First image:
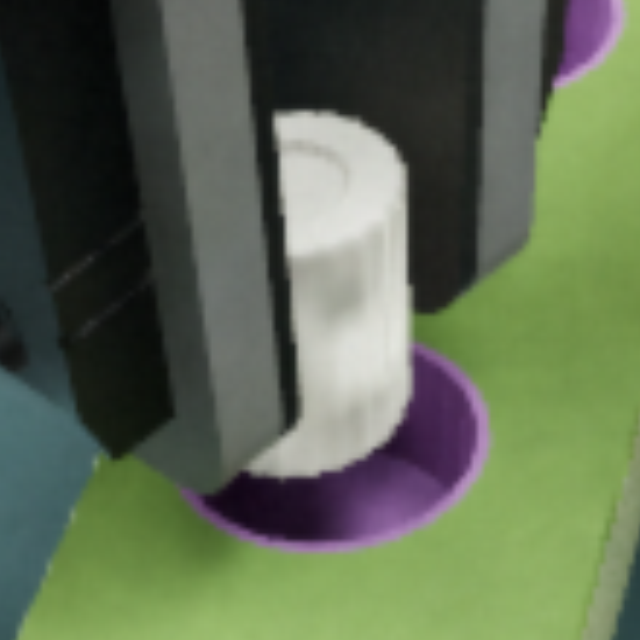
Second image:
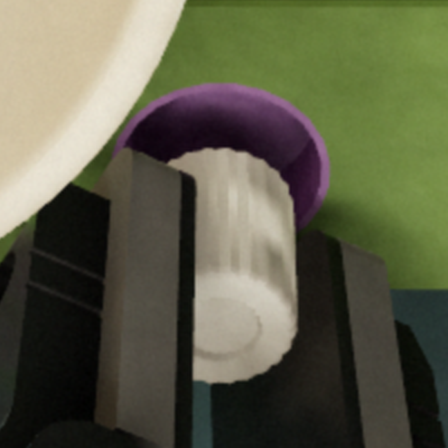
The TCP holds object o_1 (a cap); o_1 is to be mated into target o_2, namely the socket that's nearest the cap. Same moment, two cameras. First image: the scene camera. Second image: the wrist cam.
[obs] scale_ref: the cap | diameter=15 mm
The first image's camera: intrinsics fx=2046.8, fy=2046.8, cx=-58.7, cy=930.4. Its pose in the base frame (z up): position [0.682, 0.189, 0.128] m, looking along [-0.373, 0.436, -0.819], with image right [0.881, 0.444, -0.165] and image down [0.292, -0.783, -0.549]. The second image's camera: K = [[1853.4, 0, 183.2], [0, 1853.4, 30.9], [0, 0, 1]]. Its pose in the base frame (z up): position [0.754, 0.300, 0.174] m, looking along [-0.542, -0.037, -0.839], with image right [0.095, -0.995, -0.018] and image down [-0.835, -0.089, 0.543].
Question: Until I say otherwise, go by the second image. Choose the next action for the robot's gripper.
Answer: Move the cap 2.1 mm nearer to the camera. Then slide it straight in.
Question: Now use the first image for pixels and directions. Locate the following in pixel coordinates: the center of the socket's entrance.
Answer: (326, 436)
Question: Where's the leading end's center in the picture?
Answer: (296, 400)
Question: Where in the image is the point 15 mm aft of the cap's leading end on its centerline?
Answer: (289, 219)
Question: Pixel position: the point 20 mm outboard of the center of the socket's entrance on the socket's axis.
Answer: (323, 190)
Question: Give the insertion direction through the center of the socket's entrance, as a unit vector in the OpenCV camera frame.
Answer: [0.16, 0.55, 0.82]
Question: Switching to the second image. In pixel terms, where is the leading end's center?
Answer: (216, 206)
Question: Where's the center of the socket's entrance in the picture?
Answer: (220, 173)
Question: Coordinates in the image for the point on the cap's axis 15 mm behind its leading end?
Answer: (219, 308)
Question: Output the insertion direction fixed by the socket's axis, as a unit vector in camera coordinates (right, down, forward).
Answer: [0.02, -0.54, 0.84]
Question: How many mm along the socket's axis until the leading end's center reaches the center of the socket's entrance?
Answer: 2.6 mm
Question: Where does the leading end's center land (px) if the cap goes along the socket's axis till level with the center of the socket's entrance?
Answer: (216, 190)
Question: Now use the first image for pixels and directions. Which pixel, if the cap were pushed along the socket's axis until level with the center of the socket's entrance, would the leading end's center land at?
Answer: (297, 429)
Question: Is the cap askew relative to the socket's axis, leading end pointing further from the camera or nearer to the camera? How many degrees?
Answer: further, 1 degree
